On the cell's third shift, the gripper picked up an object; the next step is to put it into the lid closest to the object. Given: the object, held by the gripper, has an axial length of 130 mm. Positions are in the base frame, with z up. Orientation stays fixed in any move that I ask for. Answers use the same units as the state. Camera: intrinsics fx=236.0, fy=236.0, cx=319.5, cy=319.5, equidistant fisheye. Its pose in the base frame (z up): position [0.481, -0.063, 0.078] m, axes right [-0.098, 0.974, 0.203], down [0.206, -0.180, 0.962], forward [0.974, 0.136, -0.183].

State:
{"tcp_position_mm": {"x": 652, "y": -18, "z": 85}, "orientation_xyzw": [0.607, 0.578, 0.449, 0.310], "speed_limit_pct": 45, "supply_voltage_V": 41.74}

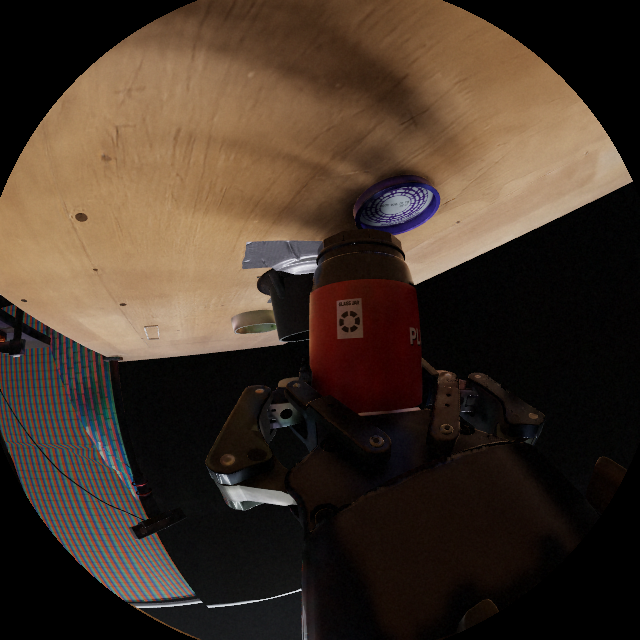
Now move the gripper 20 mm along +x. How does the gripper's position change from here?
{"x": 20, "y": 0, "z": 0}
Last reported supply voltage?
41.74 V
